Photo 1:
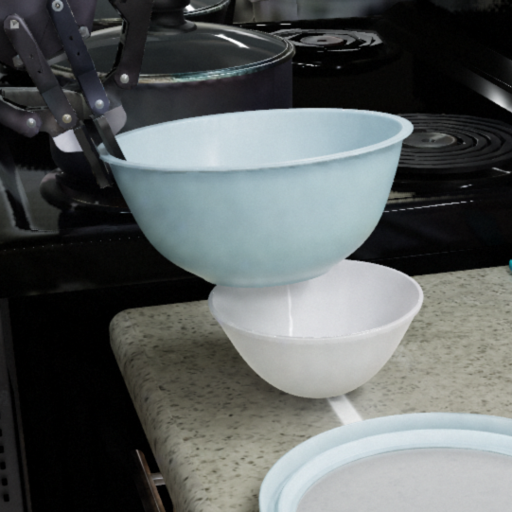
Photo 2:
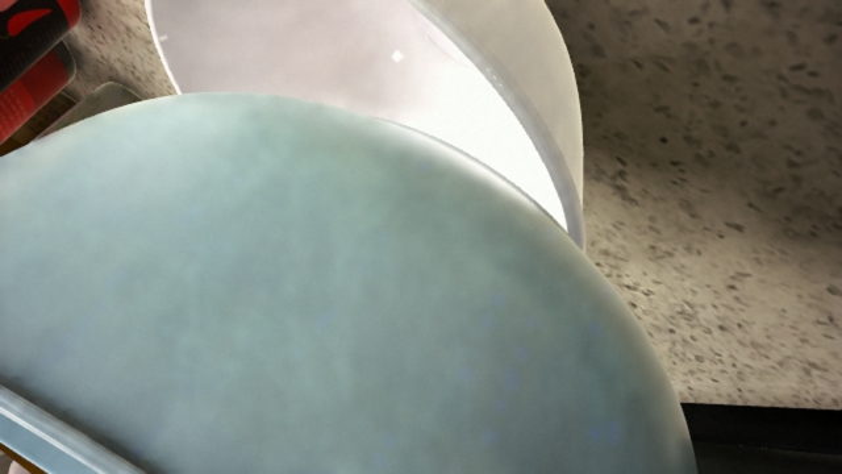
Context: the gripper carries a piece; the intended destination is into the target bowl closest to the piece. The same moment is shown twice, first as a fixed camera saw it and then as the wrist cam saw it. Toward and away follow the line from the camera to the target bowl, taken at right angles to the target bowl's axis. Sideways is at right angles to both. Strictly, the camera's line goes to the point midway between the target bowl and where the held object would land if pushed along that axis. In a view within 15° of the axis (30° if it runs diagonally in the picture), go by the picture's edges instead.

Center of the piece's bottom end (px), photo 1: (268, 269)
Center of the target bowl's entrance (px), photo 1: (316, 297)
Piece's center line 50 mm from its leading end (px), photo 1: (260, 188)
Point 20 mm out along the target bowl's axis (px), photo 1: (315, 266)
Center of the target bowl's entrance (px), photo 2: (348, 145)
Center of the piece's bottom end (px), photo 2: (433, 239)
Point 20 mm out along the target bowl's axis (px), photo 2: (297, 202)
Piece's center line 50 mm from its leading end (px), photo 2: (316, 431)
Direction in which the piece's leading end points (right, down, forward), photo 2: [0.48, -0.77, 0.42]
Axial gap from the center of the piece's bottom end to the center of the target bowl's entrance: 0.0124 m
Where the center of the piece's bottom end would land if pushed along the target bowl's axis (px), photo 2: (463, 201)
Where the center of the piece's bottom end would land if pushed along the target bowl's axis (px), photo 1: (268, 288)
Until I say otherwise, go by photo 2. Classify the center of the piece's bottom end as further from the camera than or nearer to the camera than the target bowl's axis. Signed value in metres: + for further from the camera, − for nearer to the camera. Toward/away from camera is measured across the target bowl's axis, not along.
-0.0162
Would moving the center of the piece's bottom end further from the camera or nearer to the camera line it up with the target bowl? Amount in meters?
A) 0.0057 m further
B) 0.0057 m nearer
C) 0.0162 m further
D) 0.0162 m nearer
C
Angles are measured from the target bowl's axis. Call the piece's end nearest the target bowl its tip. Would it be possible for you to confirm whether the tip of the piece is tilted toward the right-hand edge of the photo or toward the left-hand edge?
It is tilted toward the left-hand edge.
